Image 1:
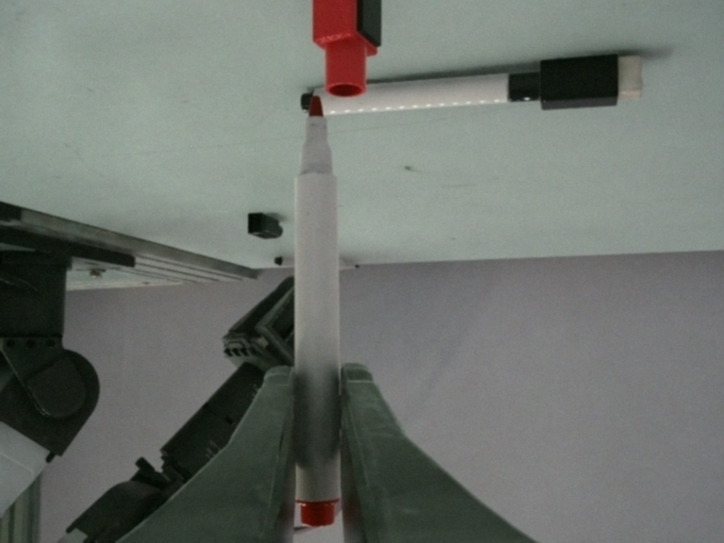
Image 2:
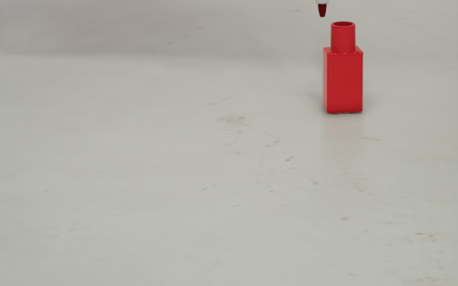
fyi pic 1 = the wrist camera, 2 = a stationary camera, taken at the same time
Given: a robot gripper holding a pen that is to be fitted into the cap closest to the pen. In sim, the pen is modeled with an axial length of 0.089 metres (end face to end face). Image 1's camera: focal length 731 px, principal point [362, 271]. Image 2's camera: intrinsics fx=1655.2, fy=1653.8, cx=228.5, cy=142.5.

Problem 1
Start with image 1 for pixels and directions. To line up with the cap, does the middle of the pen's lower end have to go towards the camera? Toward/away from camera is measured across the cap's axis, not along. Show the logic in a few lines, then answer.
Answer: Image 1: leading end at [315, 96], cap at [345, 90]
Image 2: leading end at [322, 16], cap at [343, 23]
Let g be the gap along the axis, d the offset away from image 1's camera, and s the offset to the right in image 1
s ≈ -6.5 mm
In image 1 it looks 1.3 mm out along the axis: 0.94 g + 0.35 d + 0.01 s = 1.3
In image 2 it looks -7.7 mm across the axis (right is positive): 0.95 d + 0.31 s = -7.7
Solving: g = 3.7 mm, d = -6.0 mm
=> No

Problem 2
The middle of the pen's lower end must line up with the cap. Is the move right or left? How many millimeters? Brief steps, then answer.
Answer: Leading end at [315, 96], cap at [345, 90]
Gap along the axis ≈ 3.7 mm
Pushed straight in, it lands at [316, 79]
Its miss has a component of 29.5 px left
Scale that way ≈ 4.53 px/mm
Offset = 29.5 / 4.53 = 6.5 mm
=> 6.5 mm right

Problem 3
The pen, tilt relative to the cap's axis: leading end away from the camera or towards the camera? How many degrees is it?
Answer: 1° away
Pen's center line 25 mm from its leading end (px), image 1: [316, 209]
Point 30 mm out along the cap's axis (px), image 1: [345, 221]
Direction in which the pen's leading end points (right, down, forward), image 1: [-0.01, -0.99, 0.14]
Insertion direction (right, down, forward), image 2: [0.02, 0.96, 0.29]
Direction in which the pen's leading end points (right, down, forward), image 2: [0.03, 0.96, 0.28]
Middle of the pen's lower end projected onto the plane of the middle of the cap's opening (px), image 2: [322, 26]

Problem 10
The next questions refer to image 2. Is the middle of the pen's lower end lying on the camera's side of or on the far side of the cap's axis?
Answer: Camera's side

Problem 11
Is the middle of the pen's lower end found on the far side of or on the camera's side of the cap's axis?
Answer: Camera's side
